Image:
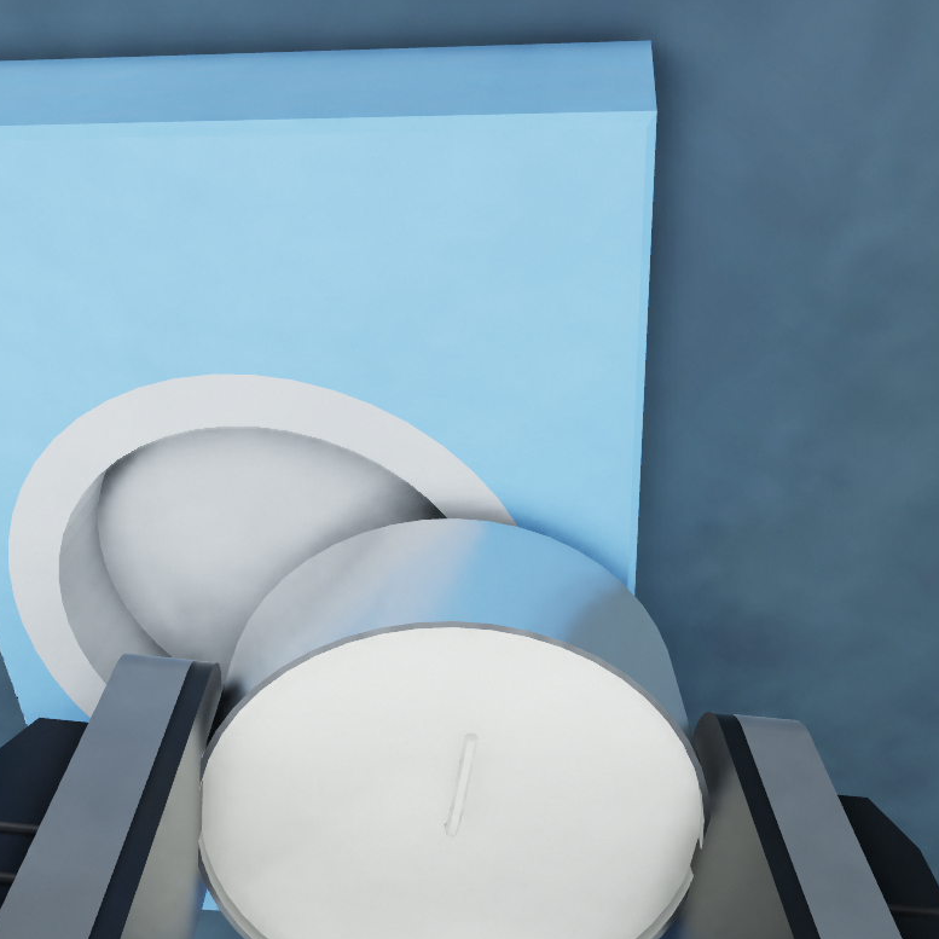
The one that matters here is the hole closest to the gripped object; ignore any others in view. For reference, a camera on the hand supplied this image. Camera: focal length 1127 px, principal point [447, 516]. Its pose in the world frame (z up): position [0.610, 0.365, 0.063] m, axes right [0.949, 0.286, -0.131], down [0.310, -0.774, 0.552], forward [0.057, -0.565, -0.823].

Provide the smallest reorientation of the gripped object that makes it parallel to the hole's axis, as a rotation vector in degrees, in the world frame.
[8, -5, 0]
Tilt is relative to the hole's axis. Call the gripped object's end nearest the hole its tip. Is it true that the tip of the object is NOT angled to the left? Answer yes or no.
no
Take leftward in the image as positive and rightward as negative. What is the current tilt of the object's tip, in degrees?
5°
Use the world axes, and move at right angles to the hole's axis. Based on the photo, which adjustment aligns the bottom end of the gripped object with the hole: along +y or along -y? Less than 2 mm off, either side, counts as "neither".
neither
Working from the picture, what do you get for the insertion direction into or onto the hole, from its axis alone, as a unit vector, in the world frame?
[0.00, 0.00, -1.00]
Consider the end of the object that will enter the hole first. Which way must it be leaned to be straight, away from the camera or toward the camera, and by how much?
Toward the camera, 8°
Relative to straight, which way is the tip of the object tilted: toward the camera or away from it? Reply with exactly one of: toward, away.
away
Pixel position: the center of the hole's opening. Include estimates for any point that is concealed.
[275, 621]
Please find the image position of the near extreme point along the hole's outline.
[316, 437]
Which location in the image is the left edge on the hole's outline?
[58, 559]
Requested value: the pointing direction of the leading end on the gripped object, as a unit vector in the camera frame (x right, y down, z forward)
[0.01, -0.46, 0.89]
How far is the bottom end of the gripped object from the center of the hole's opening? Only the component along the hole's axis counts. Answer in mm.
5.5 mm
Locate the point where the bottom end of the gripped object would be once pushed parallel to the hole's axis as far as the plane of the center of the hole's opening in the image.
[459, 670]
